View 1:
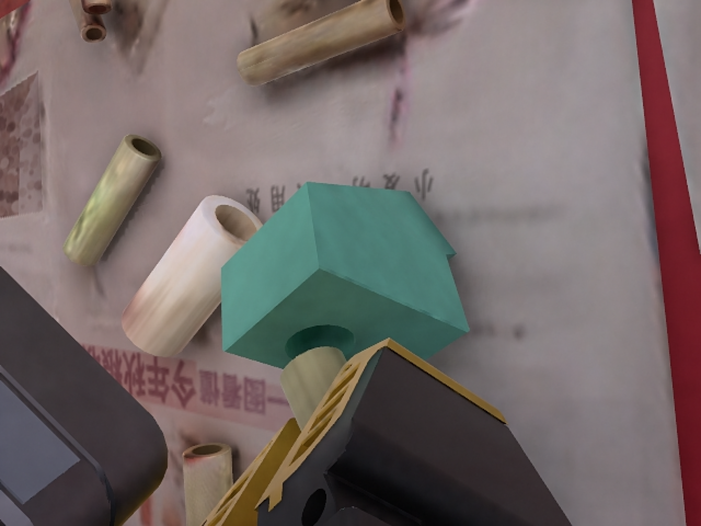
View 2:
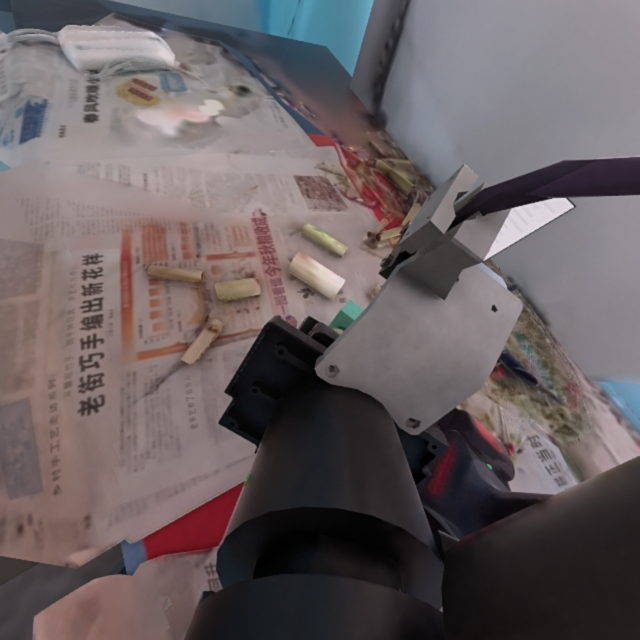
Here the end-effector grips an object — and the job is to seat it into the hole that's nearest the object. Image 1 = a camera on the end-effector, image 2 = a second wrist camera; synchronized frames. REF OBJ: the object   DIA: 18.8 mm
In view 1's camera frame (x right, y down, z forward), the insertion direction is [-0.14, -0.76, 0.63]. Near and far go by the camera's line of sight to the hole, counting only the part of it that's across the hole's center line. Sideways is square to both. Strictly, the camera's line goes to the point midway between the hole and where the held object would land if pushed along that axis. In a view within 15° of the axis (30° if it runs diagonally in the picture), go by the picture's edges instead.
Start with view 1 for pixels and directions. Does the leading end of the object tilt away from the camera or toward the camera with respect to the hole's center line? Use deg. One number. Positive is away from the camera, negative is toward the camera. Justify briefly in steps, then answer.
Leading end at (311, 367)
10 mm back along its center line: (325, 397)
If it were straight, that would be at (315, 400)
The difference has a component of 0.3 px toward the camera
At about 1.8 px/mm, that's 0.3 / 1.8 = 0.2 mm
Its back end leans asin(0.2 / 10) = 1° that way, so its leading end points away from the camera
So: 1
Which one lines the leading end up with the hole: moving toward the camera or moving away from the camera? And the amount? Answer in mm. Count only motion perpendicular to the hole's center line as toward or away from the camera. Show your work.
View 1: leading end at (311, 367), hole at (320, 345)
View 2: leading end at (338, 335), hole at (341, 335)
Let g be the gap along the axis, d the offset away from view 1's camera, and s the offset to the right in view 1
s ≈ -3.2 mm
In view 1 it looks 5.7 mm out along the axis: 0.84 g + 0.54 d + 0.01 s = 5.7
In view 2 it looks -2.5 mm across the axis (right is positive): -0.78 d + 0.63 s = -2.5
Solving: g = 6.4 mm, d = 0.6 mm
So: Toward, 0.6 mm
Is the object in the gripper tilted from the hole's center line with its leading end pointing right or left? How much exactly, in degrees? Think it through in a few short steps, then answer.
Leading end at (311, 367)
10 mm back along its center line: (325, 397)
If it were straight, that would be at (315, 400)
The difference has a component of 10.4 px right
At about 3.8 px/mm, that's 10.4 / 3.8 = 2.7 mm
Its back end leans asin(2.7 / 10) = 16° that way, so its leading end points left
So: Left, 16 degrees
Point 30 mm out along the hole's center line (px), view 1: (334, 446)
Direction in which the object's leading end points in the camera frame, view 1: [-0.41, -0.68, 0.60]
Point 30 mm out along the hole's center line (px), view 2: (329, 351)
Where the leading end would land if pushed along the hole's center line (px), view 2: (340, 332)
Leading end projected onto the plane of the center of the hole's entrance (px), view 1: (309, 348)
